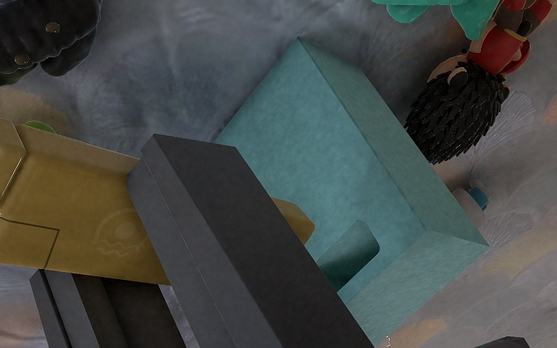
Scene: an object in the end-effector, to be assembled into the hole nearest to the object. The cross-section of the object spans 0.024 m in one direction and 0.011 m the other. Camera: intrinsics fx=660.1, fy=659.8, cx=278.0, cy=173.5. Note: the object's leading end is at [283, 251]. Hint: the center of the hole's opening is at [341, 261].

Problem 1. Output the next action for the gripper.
Roll the object 13° clockwise, as seen from its back end. Then guide it straight in.
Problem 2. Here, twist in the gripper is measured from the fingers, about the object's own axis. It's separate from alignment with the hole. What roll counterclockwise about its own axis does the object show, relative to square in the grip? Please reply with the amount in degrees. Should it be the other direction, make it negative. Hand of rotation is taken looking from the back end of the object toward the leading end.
16
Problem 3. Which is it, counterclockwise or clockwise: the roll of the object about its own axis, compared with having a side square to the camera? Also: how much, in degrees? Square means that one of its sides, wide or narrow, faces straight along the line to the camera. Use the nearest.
clockwise, 30°
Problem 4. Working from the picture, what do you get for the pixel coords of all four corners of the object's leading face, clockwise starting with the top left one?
[296, 201], [320, 227], [269, 301], [248, 273]
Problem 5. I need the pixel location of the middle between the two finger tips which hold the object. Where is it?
[135, 223]
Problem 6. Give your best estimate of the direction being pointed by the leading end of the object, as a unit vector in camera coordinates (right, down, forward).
[0.69, 0.22, 0.69]
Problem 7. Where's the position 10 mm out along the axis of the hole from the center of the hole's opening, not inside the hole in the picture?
[317, 256]
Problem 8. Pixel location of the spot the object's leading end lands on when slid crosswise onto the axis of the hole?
[282, 249]
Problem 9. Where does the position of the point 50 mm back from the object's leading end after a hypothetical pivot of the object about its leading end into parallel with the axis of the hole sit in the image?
[109, 218]
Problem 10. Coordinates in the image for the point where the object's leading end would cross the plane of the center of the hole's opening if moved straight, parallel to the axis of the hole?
[342, 262]
